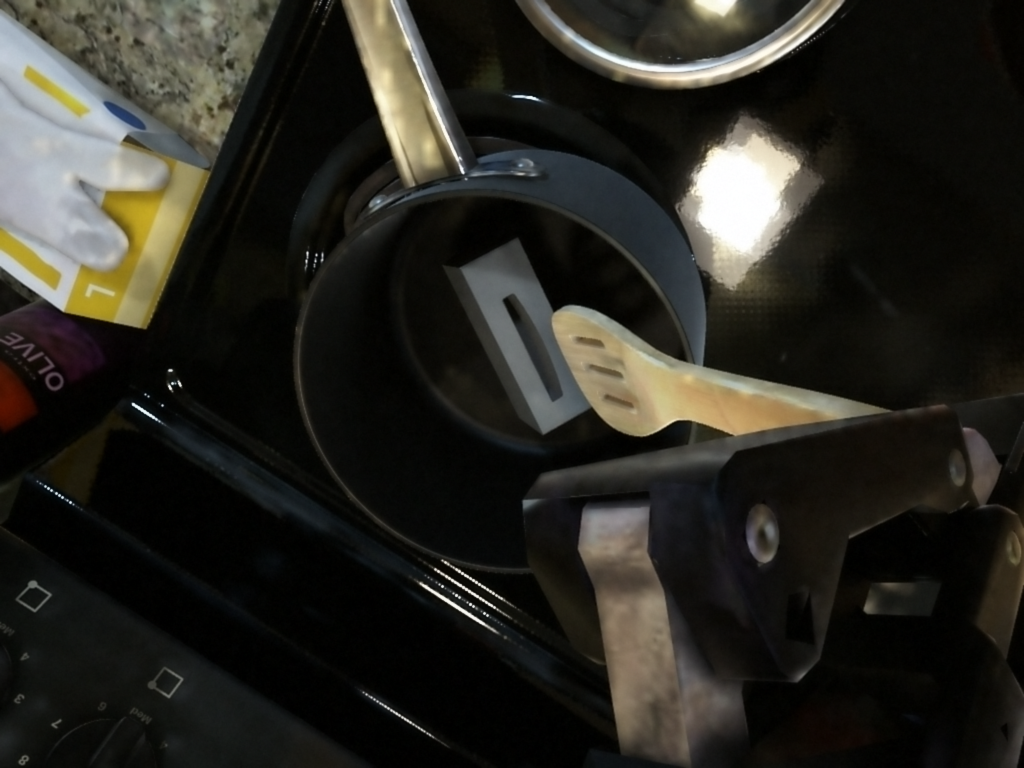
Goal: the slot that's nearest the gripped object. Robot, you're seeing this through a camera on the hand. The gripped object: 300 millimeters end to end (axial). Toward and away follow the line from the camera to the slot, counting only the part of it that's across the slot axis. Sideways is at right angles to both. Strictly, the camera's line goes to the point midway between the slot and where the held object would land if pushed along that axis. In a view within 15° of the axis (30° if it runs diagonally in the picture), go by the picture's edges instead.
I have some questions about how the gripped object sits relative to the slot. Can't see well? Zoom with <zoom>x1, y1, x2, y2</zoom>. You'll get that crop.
<zoom>520, 160, 880, 520</zoom>
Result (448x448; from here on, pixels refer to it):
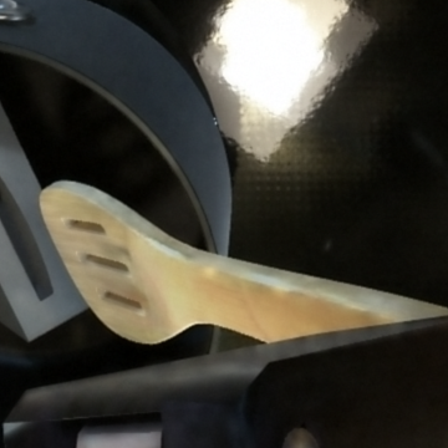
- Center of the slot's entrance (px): [19, 233]
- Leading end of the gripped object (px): [63, 247]
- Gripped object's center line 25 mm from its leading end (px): [85, 255]
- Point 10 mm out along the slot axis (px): [27, 236]
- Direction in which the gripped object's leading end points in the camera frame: [-0.25, -0.13, 0.96]
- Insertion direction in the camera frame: [-0.26, -0.15, 0.95]
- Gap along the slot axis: 10 mm
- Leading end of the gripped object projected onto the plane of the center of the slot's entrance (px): [54, 243]
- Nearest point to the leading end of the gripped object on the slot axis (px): [27, 236]

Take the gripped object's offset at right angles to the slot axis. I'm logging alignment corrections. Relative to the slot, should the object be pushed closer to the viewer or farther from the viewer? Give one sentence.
It should be pushed closer to the viewer.

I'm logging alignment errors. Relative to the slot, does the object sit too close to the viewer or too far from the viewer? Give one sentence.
It sits too far from the viewer.

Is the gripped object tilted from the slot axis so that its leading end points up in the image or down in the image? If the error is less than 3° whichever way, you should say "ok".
ok

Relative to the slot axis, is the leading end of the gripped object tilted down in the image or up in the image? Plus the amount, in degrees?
1° down

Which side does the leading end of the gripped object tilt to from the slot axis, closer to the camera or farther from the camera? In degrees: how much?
1° farther
